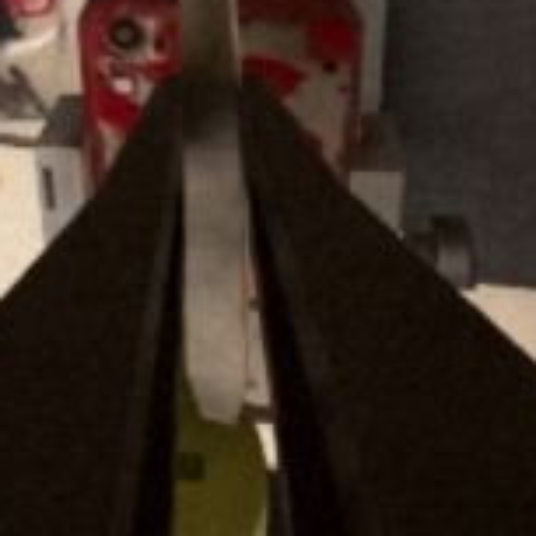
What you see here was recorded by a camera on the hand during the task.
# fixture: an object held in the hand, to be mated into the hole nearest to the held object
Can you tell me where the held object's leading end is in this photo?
(219, 415)

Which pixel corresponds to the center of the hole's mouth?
(170, 464)

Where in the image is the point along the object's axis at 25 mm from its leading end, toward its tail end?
(216, 313)

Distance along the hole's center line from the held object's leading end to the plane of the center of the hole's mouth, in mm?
8 mm

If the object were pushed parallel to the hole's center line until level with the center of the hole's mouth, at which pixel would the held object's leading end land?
(220, 444)

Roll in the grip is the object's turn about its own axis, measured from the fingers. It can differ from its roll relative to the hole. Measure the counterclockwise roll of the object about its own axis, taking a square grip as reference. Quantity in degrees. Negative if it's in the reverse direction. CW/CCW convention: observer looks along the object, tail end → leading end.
-14

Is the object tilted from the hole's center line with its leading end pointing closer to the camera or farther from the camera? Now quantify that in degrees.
1 deg closer

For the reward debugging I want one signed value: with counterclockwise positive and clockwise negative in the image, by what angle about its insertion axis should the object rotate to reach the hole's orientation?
9°

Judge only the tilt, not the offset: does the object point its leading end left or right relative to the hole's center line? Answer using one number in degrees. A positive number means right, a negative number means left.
1

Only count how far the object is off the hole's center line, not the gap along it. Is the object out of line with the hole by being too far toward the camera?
No

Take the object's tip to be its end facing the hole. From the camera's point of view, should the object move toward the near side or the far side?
Toward the near side.
